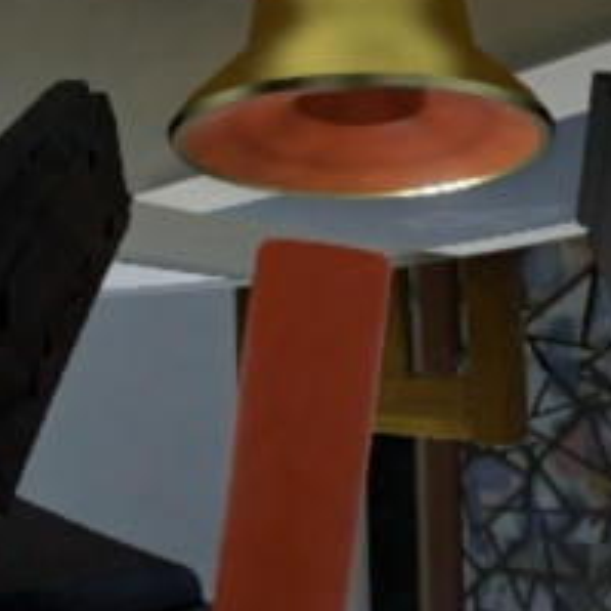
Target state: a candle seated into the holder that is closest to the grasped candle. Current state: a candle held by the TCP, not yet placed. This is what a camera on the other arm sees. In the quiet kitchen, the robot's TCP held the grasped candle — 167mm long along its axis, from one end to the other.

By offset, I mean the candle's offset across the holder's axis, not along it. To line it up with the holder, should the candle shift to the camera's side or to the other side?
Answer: the other side
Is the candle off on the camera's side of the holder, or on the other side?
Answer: the camera's side
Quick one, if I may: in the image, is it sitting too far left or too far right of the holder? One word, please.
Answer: left
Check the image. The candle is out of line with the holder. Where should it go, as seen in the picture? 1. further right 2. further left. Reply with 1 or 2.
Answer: 1
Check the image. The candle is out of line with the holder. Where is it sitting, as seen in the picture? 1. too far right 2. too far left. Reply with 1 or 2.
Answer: 2
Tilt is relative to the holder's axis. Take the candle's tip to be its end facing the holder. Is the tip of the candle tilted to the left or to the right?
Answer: The tip is tilted to the right.
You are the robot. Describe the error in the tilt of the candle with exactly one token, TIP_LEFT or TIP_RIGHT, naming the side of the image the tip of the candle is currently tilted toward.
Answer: TIP_RIGHT
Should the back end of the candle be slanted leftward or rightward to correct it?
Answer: It should be slanted rightward.
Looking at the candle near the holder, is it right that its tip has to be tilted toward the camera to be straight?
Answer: No
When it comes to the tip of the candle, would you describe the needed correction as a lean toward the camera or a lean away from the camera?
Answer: Away
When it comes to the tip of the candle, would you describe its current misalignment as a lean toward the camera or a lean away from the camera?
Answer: Toward
